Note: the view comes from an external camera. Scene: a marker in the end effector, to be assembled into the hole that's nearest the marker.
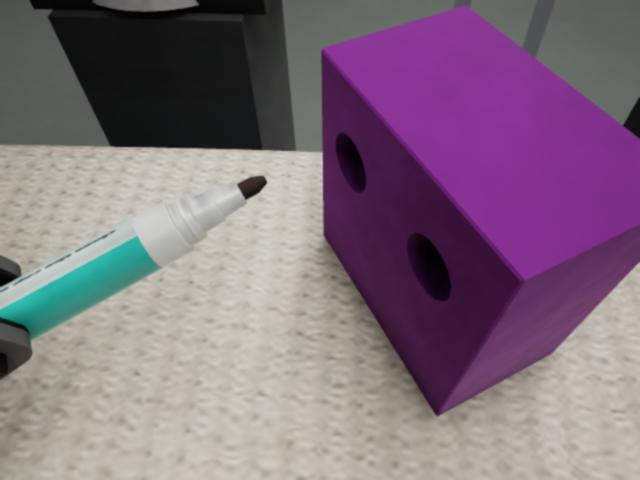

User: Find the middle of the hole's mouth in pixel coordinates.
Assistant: (350, 163)
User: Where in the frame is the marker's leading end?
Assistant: (265, 178)
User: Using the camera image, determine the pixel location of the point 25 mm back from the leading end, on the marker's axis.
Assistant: (185, 222)
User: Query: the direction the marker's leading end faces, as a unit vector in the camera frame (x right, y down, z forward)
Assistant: [0.87, -0.49, 0.09]
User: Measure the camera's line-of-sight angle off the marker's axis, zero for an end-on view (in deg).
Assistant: 87
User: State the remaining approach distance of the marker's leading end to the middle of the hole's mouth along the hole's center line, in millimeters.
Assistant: 26.2 mm
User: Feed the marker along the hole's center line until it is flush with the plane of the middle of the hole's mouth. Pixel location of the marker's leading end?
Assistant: (348, 148)
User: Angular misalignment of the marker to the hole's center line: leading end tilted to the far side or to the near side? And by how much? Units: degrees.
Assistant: 8° to the near side
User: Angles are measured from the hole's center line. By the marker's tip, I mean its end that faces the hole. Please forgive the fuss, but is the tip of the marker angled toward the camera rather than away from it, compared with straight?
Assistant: Yes
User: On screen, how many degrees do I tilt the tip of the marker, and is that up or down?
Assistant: 8°, down
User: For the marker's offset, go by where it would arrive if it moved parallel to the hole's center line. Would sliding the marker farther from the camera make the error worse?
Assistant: No
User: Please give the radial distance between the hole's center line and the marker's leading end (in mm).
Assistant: 5.0
